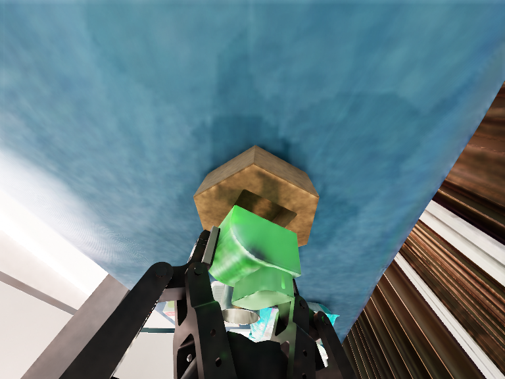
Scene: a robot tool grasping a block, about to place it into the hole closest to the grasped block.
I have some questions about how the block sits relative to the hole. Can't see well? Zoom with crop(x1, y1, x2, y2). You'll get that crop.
crop(170, 140, 360, 330)
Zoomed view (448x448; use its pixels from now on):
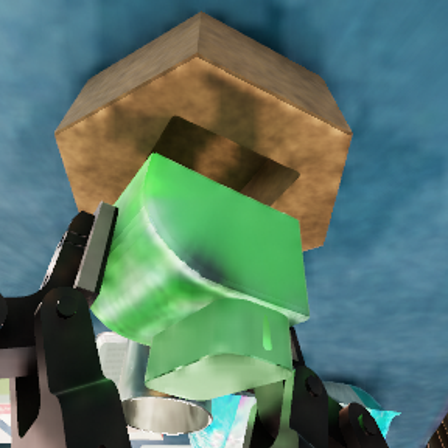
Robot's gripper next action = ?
Swing the block's back end 3° right and 7° closer to the camera, pivoting on its leading end. Twist it 3° counterclockwise, as seen from its back end. Move the block 6 mm right and 3 mm farther from the camera. Then push it straight in.
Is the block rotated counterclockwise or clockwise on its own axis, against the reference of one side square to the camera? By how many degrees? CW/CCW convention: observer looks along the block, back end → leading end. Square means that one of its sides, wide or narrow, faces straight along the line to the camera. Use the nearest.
Clockwise, 25°
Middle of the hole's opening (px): (201, 195)
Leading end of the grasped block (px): (186, 227)
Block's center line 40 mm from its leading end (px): (170, 335)
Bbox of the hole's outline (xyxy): [112, 114, 302, 255]
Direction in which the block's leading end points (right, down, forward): [0.11, -0.64, 0.76]
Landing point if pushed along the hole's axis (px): (189, 189)
